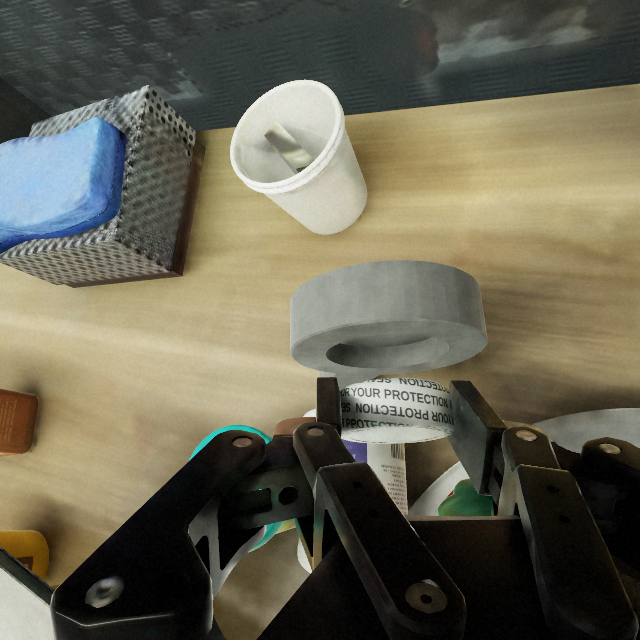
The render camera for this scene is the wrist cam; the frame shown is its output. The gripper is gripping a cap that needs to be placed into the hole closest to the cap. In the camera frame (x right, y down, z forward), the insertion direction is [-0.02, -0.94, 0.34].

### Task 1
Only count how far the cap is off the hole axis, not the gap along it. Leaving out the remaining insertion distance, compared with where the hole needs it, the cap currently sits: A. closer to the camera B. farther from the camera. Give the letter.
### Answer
A
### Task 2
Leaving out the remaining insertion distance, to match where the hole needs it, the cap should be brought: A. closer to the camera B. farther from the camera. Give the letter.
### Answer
B
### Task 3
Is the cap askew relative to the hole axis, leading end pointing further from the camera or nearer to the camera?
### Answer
Further
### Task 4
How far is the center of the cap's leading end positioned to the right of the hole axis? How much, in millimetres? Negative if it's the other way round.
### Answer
0.9
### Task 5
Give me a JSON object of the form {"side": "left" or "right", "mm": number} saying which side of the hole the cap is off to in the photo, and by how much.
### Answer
{"side": "right", "mm": 0.9}
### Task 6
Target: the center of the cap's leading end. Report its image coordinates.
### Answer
(391, 391)
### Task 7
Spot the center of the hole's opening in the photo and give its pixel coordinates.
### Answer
(386, 353)
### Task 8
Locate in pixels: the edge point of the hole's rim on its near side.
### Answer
(385, 334)
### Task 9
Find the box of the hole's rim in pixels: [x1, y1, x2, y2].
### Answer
[325, 334, 448, 368]
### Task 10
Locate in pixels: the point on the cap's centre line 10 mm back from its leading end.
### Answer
(393, 420)
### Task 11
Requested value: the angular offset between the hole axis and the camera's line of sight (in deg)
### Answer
74
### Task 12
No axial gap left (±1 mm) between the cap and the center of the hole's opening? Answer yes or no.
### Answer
No
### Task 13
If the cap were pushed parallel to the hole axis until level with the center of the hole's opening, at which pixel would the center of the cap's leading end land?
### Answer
(388, 348)
